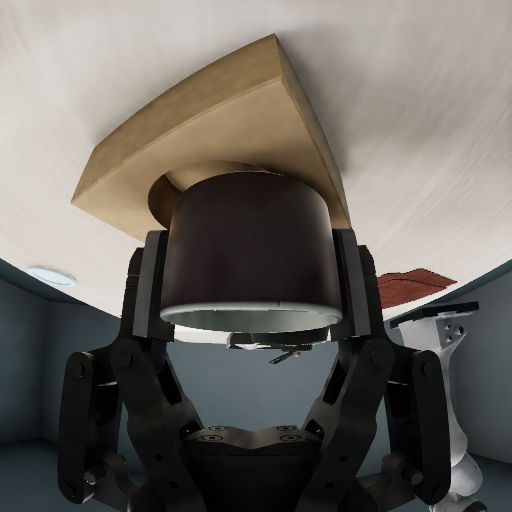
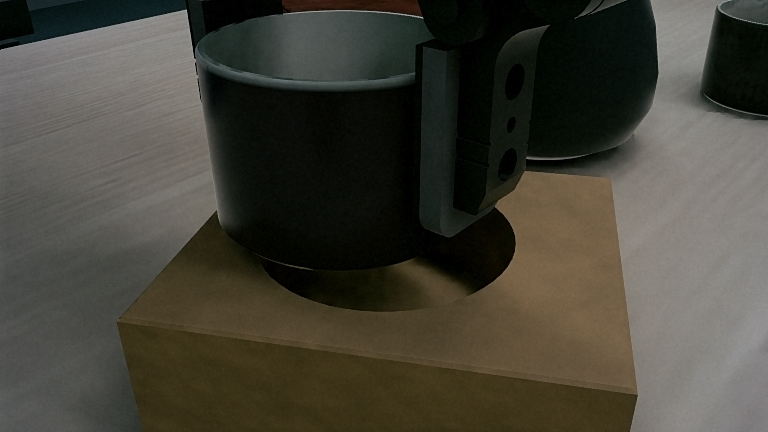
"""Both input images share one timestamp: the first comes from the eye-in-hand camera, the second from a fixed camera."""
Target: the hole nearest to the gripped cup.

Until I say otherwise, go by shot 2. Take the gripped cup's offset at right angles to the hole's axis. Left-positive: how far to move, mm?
-10 mm
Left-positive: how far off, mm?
10 mm
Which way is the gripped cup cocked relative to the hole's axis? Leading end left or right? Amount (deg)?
1 degree left
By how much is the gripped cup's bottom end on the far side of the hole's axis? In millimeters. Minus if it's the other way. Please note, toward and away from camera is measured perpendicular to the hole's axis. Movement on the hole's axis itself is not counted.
6
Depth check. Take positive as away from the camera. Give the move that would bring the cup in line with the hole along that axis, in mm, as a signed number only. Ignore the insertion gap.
-6
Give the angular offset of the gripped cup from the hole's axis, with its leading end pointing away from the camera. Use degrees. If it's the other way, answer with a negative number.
-1
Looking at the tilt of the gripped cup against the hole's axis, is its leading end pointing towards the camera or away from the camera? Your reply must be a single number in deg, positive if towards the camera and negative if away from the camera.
1
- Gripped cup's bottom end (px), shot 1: (250, 215)
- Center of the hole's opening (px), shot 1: (222, 212)
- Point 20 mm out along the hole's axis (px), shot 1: (219, 260)
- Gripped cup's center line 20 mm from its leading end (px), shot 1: (250, 266)
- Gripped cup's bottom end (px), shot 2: (343, 211)
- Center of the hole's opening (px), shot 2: (385, 233)
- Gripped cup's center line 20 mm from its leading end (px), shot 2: (341, 131)
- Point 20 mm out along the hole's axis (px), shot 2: (384, 154)
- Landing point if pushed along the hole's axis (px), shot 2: (343, 222)
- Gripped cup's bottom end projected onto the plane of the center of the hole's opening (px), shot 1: (250, 209)
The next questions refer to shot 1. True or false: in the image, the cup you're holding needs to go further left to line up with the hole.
True
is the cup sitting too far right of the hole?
yes
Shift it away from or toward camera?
Away
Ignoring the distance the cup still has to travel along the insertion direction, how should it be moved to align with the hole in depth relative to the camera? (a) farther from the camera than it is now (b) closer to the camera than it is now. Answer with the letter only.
a
